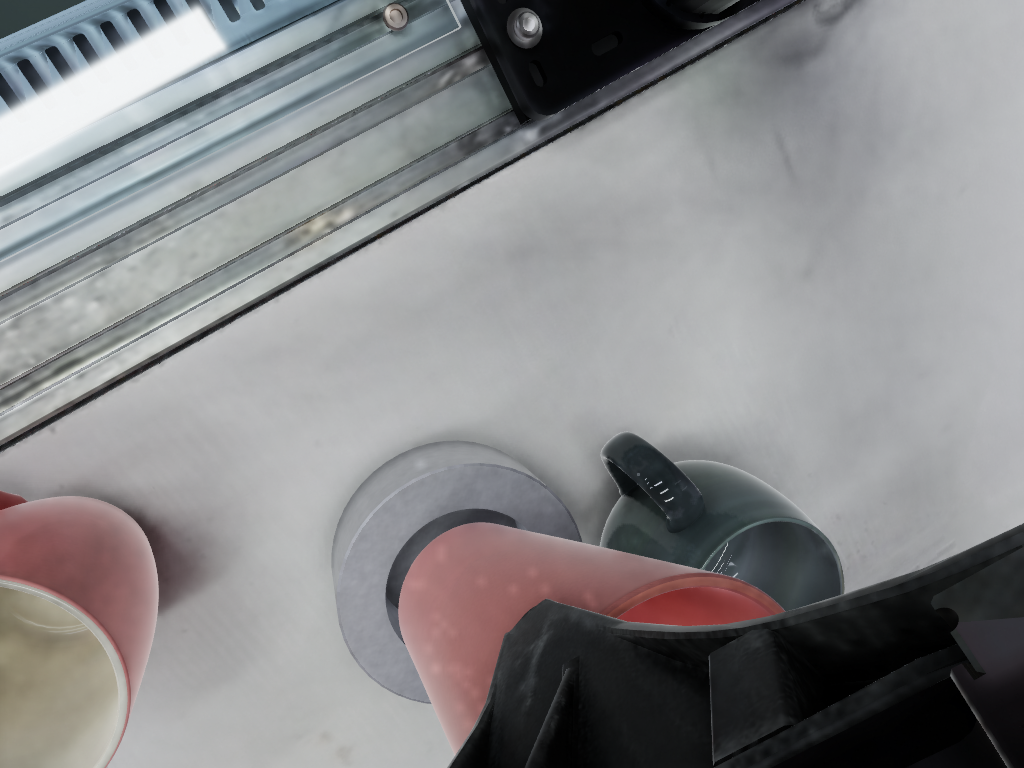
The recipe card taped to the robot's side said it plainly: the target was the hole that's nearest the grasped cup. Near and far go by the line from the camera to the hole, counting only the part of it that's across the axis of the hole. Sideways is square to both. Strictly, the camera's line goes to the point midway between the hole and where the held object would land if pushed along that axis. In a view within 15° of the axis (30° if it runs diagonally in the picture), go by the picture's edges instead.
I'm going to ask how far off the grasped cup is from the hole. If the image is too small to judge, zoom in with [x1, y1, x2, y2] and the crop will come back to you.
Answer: [260, 390, 610, 740]
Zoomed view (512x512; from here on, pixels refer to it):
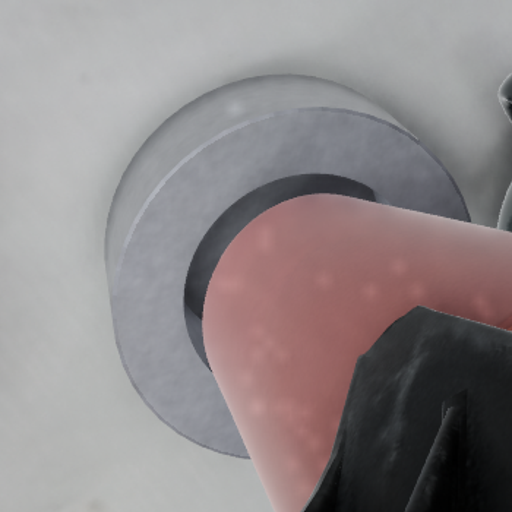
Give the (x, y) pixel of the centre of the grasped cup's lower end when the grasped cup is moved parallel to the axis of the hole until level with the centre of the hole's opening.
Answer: [288, 265]
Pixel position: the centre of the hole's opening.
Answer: [304, 288]
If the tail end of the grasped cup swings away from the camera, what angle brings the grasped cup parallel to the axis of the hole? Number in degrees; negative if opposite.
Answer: 4
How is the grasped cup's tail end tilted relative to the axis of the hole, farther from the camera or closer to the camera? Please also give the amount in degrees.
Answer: Closer, 4°
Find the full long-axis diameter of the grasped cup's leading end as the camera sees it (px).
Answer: 233 px
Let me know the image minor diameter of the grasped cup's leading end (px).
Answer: 198 px
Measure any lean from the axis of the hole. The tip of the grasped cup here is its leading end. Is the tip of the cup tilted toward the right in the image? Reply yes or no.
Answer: no
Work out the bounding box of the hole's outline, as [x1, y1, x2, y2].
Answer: [184, 173, 417, 400]
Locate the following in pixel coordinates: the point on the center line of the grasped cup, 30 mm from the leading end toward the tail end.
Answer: [355, 341]
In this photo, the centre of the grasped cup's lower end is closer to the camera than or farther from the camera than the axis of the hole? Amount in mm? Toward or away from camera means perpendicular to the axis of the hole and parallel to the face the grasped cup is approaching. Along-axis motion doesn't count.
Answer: Closer, 9.1 mm
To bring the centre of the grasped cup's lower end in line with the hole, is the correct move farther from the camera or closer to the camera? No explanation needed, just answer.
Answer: Farther
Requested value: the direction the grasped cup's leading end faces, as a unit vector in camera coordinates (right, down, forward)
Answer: [-0.42, -0.02, 0.91]
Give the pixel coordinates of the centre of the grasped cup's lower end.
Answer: [310, 304]
